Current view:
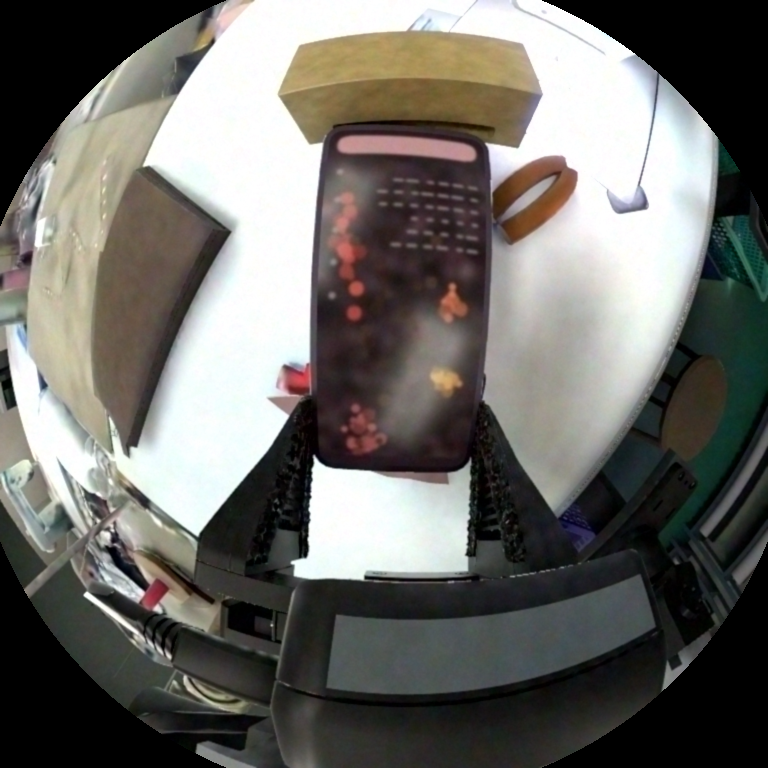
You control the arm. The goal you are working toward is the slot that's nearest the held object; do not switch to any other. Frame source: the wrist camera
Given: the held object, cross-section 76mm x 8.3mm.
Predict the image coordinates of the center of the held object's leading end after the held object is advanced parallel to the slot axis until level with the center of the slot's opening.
(407, 122)

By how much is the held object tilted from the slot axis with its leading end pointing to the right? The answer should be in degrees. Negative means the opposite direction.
-1

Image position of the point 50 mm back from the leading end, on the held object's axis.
(404, 220)

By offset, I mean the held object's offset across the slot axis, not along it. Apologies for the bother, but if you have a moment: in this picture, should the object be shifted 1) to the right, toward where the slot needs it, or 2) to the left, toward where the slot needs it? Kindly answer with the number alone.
1

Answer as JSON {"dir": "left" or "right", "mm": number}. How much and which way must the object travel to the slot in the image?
{"dir": "right", "mm": 2.6}

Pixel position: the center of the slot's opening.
(413, 126)

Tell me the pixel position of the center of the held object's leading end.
(407, 128)

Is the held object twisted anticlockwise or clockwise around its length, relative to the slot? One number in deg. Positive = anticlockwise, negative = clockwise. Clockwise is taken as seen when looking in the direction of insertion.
-7

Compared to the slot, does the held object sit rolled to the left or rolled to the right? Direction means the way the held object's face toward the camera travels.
right

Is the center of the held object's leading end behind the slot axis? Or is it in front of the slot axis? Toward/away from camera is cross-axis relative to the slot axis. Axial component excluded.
in front

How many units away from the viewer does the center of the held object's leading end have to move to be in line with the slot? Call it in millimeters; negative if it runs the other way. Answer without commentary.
2.6

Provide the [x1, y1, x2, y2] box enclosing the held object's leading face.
[335, 123, 476, 139]

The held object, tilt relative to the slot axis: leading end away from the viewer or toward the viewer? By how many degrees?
toward, 7 deg

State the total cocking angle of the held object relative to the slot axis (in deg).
7 deg
